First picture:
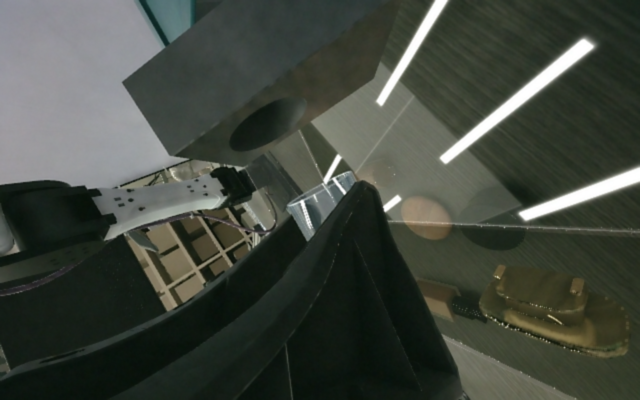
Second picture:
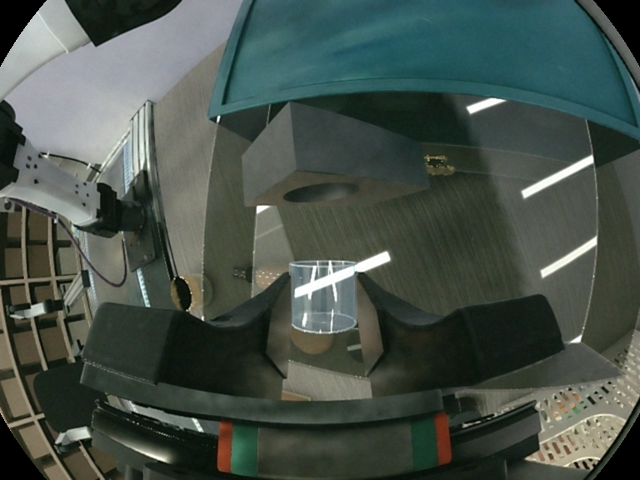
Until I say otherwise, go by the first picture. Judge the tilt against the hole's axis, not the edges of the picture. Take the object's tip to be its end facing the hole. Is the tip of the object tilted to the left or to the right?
The tip is tilted to the right.

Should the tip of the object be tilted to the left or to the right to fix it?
The tip should be tilted to the left.

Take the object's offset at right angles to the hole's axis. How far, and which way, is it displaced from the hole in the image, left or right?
4.3 mm right

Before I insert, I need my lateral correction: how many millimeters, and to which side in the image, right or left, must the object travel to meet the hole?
4.3 mm, left

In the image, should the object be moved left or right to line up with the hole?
Left

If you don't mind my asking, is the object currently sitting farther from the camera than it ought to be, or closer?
farther

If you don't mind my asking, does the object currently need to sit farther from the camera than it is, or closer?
closer

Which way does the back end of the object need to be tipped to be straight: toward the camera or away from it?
The back end needs to be tipped toward the camera.
